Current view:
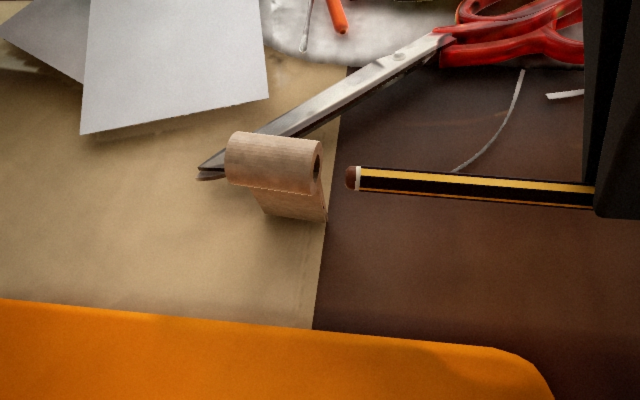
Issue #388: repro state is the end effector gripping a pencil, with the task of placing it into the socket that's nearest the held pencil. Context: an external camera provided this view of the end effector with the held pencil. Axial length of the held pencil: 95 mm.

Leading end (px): (345, 177)
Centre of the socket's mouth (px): (316, 168)
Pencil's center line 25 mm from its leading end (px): (437, 184)
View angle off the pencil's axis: 90°
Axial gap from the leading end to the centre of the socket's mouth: 0.0086 m
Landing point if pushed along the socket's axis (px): (314, 173)

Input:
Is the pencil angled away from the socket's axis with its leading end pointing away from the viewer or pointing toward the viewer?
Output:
Toward

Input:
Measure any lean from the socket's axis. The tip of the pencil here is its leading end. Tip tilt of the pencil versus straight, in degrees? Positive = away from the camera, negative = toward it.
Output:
-7°

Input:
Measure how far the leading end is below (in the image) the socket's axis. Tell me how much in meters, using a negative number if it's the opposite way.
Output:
0.0013

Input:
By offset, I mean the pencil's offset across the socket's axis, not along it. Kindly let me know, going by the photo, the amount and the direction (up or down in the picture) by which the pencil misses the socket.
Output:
Down, 1.3 mm
